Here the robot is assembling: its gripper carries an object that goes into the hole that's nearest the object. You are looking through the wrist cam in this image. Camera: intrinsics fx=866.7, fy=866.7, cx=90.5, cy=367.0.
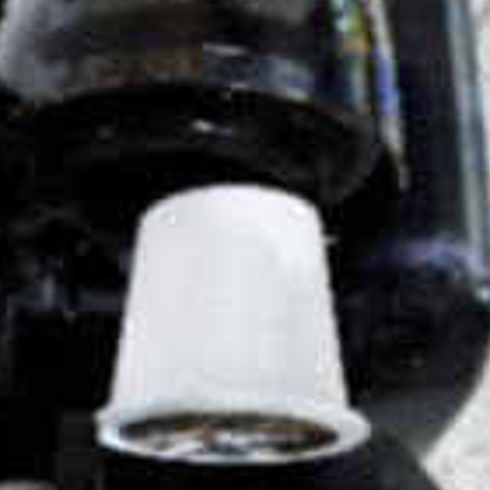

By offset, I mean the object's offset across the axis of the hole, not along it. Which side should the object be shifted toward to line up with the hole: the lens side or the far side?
the far side
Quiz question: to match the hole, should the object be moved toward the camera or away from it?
Away from it
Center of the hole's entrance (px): [173, 202]
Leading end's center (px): [228, 228]
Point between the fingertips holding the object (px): [219, 460]
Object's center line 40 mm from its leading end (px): [226, 421]
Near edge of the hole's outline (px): [172, 149]
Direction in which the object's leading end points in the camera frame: [0.05, -0.96, 0.27]
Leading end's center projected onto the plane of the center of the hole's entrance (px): [229, 183]
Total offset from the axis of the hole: 14.8 mm
